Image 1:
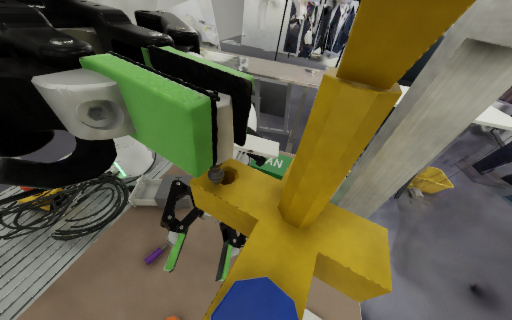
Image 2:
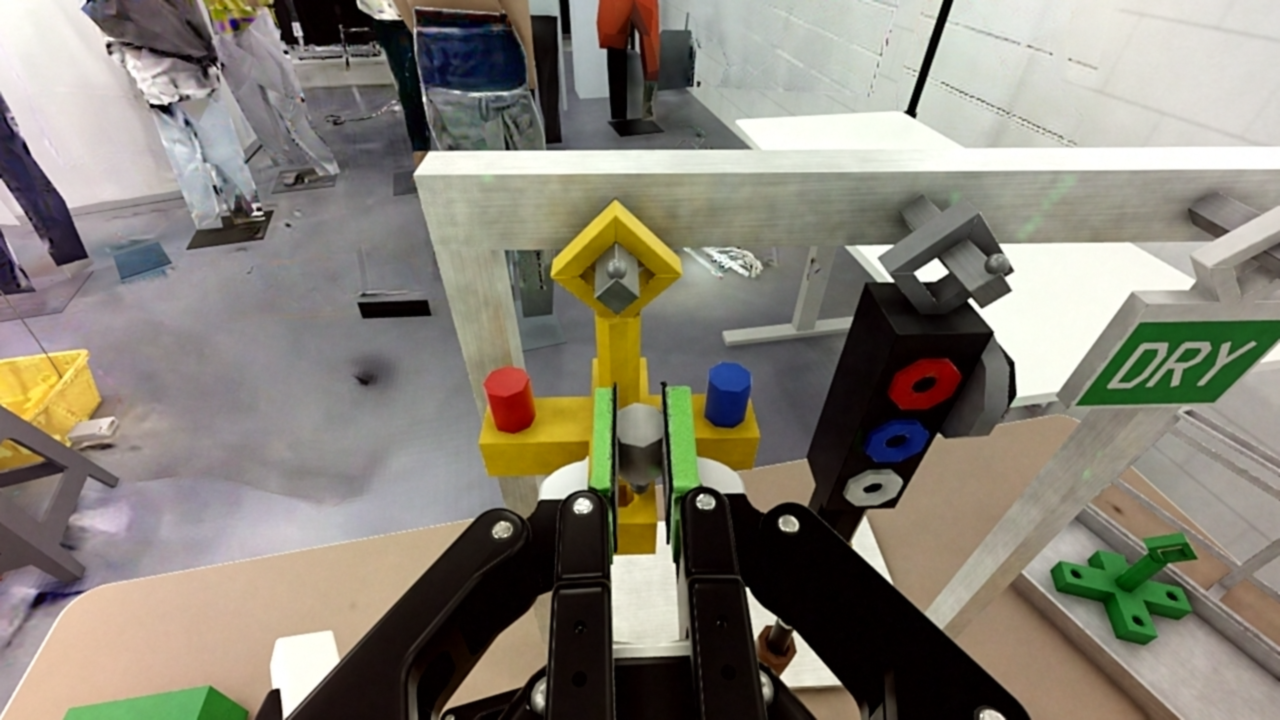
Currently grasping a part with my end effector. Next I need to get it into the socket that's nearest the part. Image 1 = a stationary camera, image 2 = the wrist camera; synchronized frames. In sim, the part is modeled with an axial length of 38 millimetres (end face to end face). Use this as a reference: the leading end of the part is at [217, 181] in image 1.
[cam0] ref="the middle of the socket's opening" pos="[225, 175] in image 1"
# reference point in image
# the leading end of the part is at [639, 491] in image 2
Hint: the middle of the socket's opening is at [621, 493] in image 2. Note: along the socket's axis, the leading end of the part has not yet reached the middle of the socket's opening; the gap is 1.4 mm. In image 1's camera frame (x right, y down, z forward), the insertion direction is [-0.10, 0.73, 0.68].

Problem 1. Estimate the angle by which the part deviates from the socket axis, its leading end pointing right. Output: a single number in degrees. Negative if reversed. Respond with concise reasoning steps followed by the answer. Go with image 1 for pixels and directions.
Leading end at [217, 181]
10 mm back along its center line: [214, 165]
If it were straight, that would be at [215, 166]
The difference has a component of 1.1 px left
At about 2.48 px/mm, that's 1.1 / 2.48 = 0.4 mm
Its upper end leans asin(0.4 / 10) = 2° that way, so its leading end points right
So: 2

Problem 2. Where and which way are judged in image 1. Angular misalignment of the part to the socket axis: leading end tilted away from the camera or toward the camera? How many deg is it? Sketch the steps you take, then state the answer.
If it were straight, the part would be seen about 40° from end-on
It's seen about 43° from end-on
Its upper end leans 43 - 40 = 3° away from the camera, so its leading end points toward the camera
So: toward, 3°

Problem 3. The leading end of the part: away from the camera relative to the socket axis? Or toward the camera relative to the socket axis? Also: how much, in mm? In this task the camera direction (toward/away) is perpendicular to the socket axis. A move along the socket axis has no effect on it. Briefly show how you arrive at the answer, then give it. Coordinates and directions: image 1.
Image 1: leading end at [217, 181], socket at [225, 175]
Image 2: leading end at [639, 491], socket at [621, 493]
Let g be the gap along the axis, d the offset away from image 1's camera, and s the offset to the right in image 1
s ≈ -4.2 mm
In image 1 it looks -2.8 mm out along the axis: 0.67 g + 0.75 d + 0.03 s = -2.8
In image 2 it looks 0.5 mm out along the axis: 0.57 g - 0.5 d + 0.65 s = 0.5
Solving: g = 1.4 mm, d = -4.8 mm
So: toward, 4.8 mm
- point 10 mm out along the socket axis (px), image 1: [225, 160]
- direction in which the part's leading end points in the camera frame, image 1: [-0.05, 0.76, 0.65]
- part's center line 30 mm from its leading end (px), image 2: [639, 439]
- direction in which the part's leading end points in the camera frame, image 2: [0.00, 0.70, 0.71]
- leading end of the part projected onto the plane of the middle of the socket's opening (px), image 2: [639, 493]
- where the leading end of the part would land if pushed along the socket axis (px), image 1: [217, 183]

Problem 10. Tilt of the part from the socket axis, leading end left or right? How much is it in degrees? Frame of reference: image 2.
right, 1°

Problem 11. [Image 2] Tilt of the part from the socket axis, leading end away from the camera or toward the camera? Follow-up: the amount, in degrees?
away, 4°
